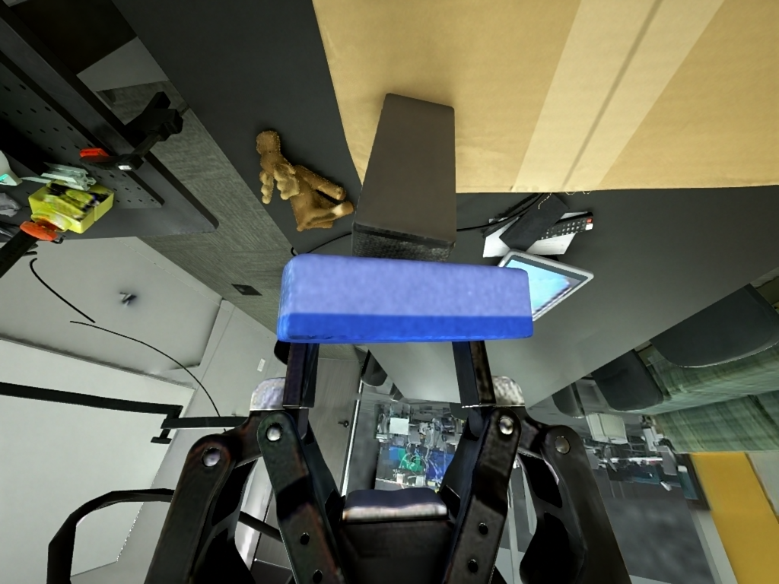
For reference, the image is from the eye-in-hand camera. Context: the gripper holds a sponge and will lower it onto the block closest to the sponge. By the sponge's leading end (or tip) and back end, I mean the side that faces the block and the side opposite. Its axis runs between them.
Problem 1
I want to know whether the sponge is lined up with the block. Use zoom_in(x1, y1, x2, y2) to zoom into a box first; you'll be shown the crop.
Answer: zoom_in(210, 50, 630, 470)
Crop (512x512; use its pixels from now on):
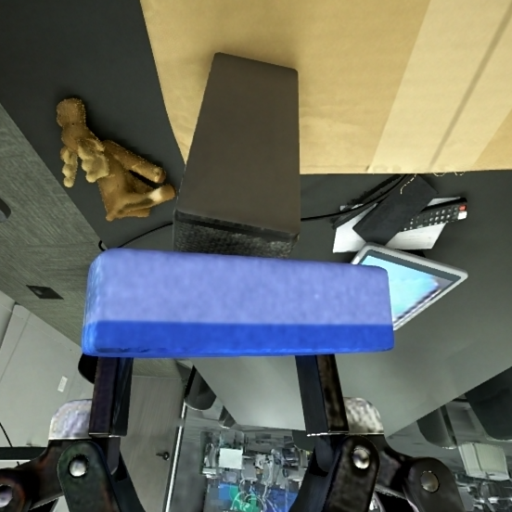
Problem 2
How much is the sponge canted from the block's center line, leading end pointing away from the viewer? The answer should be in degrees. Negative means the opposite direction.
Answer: -18
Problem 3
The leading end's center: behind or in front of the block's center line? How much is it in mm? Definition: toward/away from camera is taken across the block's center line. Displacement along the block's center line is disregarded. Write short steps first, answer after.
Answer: Leading end at (219, 301), block at (231, 250)
Gap along the axis ≈ 24.6 mm
Pushed straight on, it lands at (226, 250)
Its miss has a component of 0.6 px away from the viewer
Scale that way ≈ 1.51 px/mm
Offset = 0.6 / 1.51 = 0.4 mm
So: 0.4 mm behind
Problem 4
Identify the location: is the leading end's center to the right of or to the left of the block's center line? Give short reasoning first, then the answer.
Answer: Leading end at (219, 301), block at (231, 250)
Gap along the axis ≈ 24.6 mm
Pushed straight on, it lands at (226, 250)
Its miss has a component of 4.9 px to the left
Scale that way ≈ 2.41 px/mm
Offset = 4.9 / 2.41 = 2.0 mm
So: Left
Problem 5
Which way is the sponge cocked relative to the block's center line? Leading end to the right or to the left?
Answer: Left
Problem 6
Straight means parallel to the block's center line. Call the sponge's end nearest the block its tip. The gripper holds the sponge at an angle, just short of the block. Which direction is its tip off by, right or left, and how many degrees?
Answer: Left, 7 degrees
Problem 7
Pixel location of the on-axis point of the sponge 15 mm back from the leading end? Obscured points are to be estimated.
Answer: (219, 341)
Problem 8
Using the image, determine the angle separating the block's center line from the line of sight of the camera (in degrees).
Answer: 52
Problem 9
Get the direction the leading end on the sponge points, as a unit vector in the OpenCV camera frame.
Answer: [0.00, -0.98, 0.21]
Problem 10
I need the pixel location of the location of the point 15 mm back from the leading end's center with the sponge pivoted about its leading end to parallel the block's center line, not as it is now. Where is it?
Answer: (214, 338)
